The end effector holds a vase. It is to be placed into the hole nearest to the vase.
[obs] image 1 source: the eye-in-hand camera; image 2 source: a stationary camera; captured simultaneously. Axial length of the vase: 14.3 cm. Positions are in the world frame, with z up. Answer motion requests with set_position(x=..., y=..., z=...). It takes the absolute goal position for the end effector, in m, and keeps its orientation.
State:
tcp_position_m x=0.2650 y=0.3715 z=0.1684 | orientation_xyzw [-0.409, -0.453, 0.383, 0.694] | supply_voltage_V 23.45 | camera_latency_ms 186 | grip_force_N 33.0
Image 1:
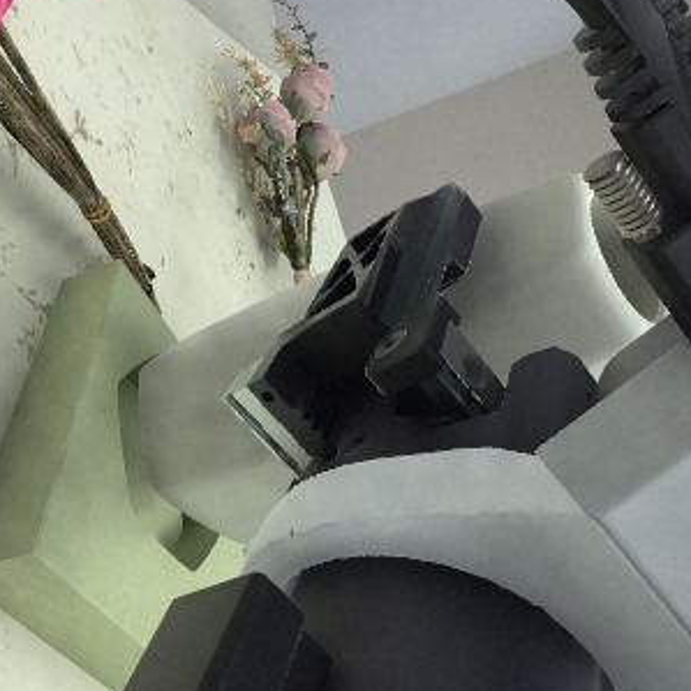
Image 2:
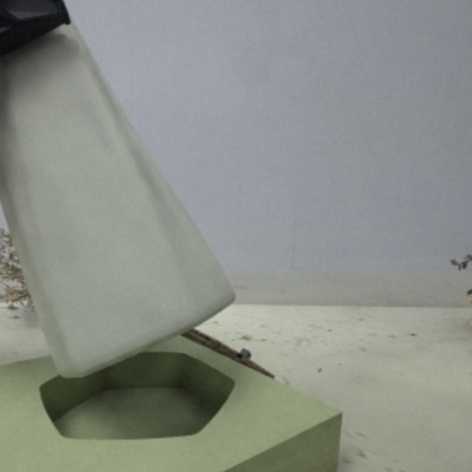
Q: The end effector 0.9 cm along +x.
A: set_position(x=0.2740, y=0.3715, z=0.1684)
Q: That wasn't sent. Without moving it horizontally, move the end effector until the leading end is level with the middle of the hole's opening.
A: set_position(x=0.2650, y=0.3715, z=0.1510)
